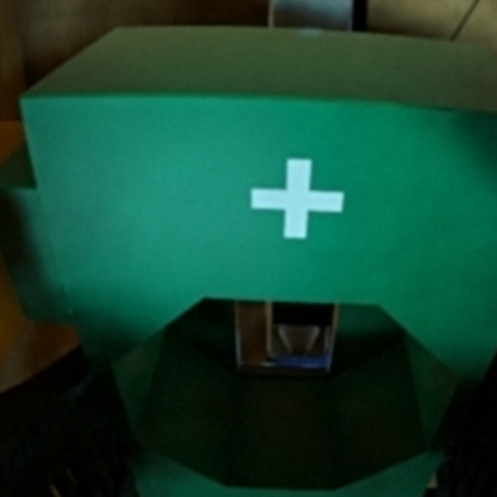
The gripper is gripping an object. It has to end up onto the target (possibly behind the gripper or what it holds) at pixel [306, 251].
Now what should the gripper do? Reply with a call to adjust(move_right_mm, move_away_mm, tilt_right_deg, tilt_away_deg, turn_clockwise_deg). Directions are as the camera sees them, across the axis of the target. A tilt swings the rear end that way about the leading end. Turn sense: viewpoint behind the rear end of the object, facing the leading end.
adjust(3.9, -3.1, 1, -4, -1)
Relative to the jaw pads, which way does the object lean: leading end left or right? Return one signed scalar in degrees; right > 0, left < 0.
0
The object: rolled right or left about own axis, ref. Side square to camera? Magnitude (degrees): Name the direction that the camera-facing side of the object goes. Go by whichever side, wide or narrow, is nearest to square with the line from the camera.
right, 1°
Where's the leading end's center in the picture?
(287, 284)
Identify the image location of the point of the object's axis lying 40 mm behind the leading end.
(282, 464)
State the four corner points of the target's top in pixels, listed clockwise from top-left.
(270, 155), (351, 158), (335, 328), (268, 327)
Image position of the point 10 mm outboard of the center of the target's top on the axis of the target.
(307, 279)
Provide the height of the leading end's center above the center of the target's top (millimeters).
7.4 mm
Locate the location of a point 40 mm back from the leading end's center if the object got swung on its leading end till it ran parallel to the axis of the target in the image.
(285, 453)
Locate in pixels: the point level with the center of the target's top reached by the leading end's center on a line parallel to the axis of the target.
(287, 264)
